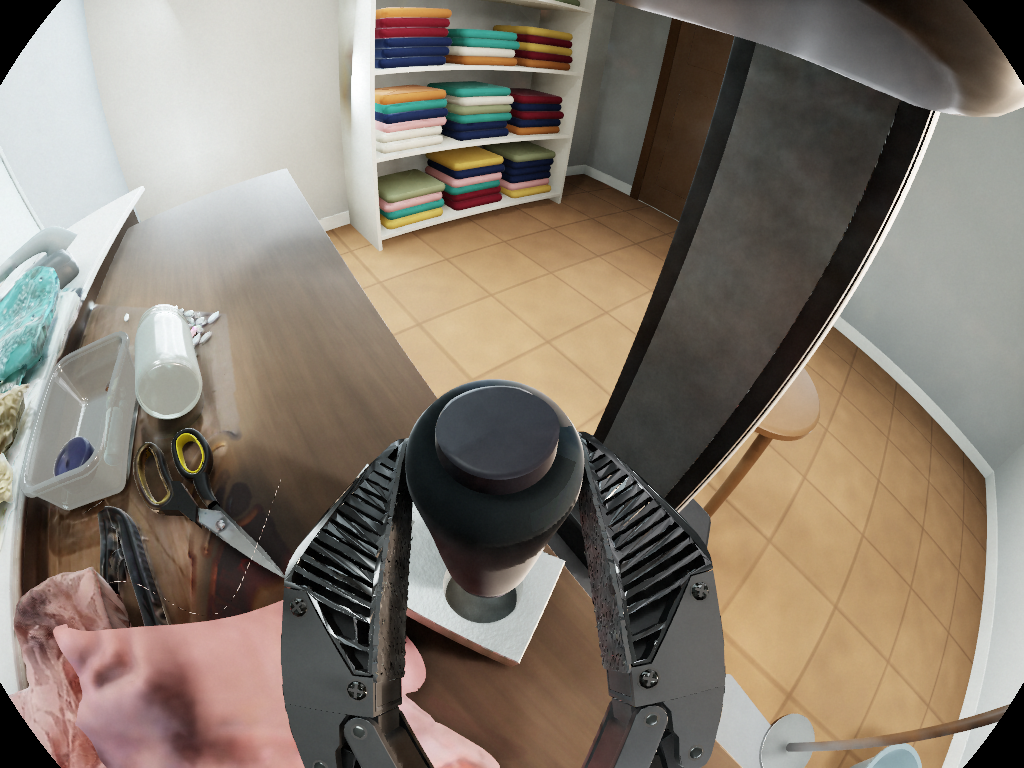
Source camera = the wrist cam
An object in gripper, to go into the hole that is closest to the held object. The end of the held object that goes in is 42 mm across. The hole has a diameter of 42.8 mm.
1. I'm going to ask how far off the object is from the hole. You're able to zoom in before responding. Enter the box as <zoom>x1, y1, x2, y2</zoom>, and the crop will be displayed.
<zoom>320, 360, 690, 730</zoom>
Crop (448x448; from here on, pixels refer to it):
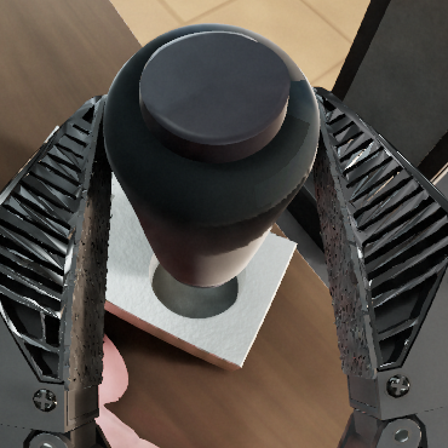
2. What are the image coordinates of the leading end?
[202, 247]
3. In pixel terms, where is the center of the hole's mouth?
[197, 272]
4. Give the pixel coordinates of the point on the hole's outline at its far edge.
[205, 229]
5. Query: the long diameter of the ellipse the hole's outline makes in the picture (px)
97 px
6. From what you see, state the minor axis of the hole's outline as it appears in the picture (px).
90 px
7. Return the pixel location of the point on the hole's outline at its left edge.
[149, 263]
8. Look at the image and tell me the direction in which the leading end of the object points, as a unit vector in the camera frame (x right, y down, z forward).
[-0.07, 0.64, 0.77]
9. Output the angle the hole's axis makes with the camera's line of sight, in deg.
14.1 deg
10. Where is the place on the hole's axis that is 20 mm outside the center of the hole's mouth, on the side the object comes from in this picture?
[199, 261]
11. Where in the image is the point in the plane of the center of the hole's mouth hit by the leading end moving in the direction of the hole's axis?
[201, 254]
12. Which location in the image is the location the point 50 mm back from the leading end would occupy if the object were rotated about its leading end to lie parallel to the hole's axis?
[210, 206]
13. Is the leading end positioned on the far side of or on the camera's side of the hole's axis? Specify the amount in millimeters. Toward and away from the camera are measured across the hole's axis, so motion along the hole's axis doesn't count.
Far side, 9.1 mm
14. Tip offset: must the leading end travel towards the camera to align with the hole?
Yes
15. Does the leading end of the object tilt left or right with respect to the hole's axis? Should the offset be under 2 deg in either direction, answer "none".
none
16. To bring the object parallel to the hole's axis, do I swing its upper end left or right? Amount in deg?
Right, 1.6 deg
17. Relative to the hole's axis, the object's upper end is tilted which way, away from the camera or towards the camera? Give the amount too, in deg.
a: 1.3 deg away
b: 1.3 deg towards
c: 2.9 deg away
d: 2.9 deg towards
d
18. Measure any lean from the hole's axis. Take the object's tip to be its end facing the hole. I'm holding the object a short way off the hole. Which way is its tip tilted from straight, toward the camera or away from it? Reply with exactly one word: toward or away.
away
